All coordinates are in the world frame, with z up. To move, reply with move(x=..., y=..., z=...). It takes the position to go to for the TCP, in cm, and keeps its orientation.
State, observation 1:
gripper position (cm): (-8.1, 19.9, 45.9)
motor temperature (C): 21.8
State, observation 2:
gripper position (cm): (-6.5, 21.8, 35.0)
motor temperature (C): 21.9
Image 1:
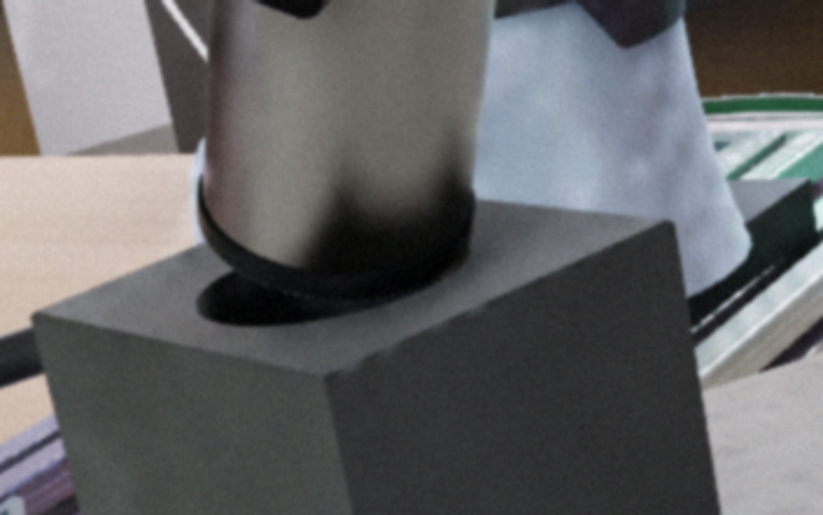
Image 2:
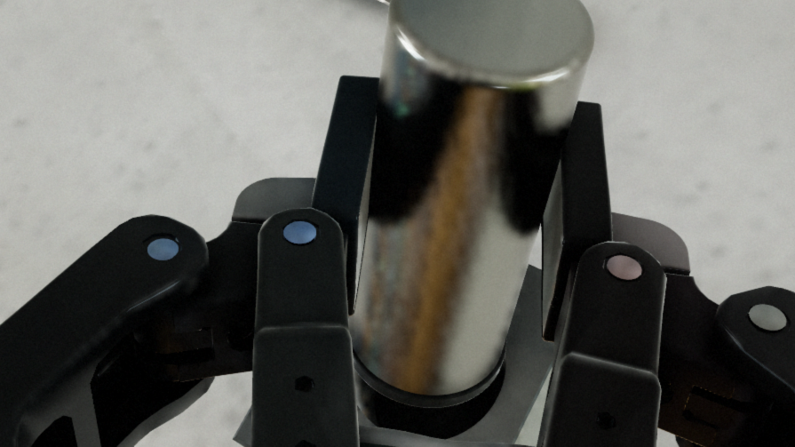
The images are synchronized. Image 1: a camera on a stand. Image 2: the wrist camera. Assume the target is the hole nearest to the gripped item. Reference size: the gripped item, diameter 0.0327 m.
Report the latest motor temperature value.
21.9 C

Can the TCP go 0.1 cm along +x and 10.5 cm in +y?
move(x=-6.4, y=32.3, z=35.0)
